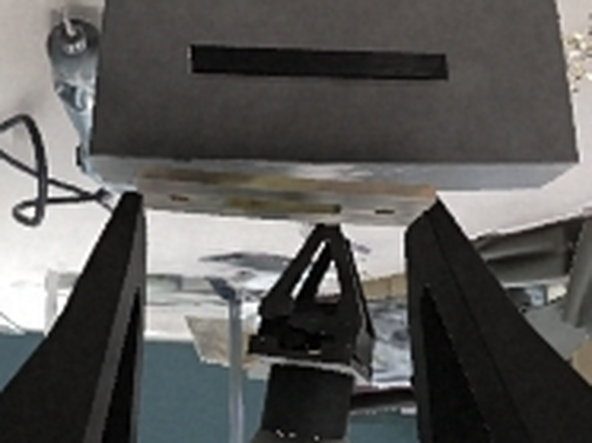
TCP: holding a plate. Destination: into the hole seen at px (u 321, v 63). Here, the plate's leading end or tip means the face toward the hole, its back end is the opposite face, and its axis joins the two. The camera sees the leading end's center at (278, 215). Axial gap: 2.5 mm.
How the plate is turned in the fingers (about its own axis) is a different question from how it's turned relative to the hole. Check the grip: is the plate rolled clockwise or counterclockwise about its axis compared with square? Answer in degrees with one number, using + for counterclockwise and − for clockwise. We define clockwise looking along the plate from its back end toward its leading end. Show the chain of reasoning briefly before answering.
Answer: Across its leading end, its midline runs from (146, 204) to (409, 221)
Square in the fingers, that would run from (145, 212) to (409, 213)
So it's rolled about 4° clockwise
Answer: -4
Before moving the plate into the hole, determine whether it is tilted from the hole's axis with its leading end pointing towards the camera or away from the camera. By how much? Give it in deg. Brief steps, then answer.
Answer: If it were straight, the plate would be seen about 12° from end-on
It's seen about 14° from end-on
Its back end leans 14 - 12 = 2° away from the camera, so its leading end points towards the camera
Answer: 2 degrees towards
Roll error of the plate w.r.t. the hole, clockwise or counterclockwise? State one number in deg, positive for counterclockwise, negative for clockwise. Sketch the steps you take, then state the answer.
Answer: Across its leading end, its midline runs from (146, 204) to (409, 221)
Matched to the hole, that would run from (145, 210) to (409, 215)
So it's rolled about 3° clockwise
Answer: -3
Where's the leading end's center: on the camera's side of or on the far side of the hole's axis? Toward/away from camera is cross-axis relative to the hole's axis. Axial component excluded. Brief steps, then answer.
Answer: Leading end at (278, 215), hole at (321, 63)
Gap along the axis ≈ 2.5 mm
Pushed straight in, it lands at (277, 217)
Its miss has a component of 160.2 px towards the camera
Scale that way ≈ 5.23 px/mm
Offset = 160.2 / 5.23 = 30.6 mm
Answer: Camera's side
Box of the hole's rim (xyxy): [188, 44, 448, 80]
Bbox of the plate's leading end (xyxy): [145, 198, 409, 227]
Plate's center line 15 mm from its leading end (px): (284, 192)
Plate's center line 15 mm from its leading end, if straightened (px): (286, 196)
